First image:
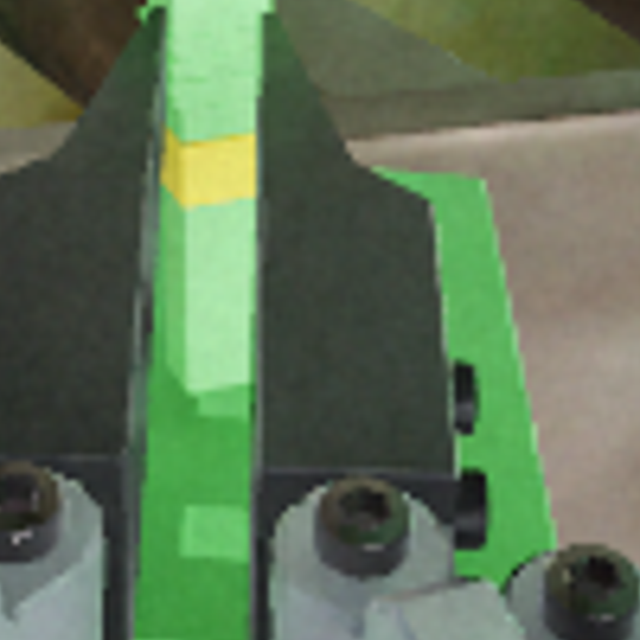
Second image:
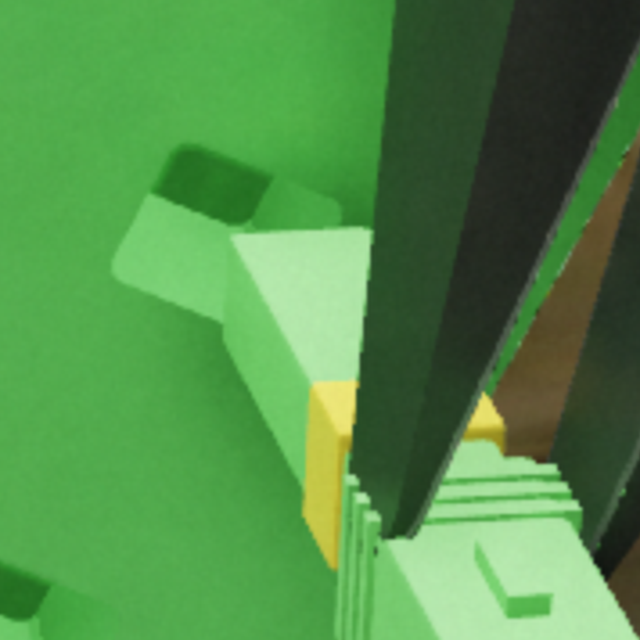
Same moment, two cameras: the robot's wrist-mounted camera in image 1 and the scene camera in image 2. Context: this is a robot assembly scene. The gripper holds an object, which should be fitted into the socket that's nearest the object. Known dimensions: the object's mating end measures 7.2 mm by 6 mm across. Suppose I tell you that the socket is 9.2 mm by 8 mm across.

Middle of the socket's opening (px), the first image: (247, 399)
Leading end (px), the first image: (213, 373)
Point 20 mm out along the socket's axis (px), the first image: (263, 196)
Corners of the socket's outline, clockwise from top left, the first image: (199, 375), (297, 383), (296, 423), (194, 415)
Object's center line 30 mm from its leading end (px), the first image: (209, 70)
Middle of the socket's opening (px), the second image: (227, 240)
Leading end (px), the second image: (296, 283)
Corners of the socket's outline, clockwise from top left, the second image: (178, 136), (349, 206), (274, 343), (104, 275)
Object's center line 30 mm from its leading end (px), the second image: (444, 549)
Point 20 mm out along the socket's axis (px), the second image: (277, 430)
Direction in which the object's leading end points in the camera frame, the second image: [-0.16, -0.39, 0.91]
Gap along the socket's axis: 2.4 mm
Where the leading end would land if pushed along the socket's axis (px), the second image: (289, 262)
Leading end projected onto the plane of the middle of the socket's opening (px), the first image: (211, 397)
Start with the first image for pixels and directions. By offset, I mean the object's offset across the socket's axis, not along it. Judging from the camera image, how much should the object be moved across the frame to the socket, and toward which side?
3.3 mm toward the right
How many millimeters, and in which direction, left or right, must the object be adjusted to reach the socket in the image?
3.3 mm, right
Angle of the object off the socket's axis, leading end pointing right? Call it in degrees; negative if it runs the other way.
4.4
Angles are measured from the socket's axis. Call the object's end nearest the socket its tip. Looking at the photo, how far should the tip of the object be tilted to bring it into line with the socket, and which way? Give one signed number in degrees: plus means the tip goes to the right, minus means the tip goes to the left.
-4.4°
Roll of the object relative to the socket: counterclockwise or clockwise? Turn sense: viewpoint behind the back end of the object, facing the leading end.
Counterclockwise
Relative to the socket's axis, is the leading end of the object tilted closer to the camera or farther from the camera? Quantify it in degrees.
Farther, 4.5°
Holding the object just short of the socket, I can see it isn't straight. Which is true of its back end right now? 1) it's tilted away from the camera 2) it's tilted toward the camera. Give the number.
2
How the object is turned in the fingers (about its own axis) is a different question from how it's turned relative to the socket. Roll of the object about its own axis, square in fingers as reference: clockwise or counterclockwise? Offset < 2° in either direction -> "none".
Counterclockwise
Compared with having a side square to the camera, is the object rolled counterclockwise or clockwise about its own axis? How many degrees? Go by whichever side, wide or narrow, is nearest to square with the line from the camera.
Hard to tell from this view: probably between 13.0° counterclockwise and 51.0° counterclockwise. A closer look or another angle would help.
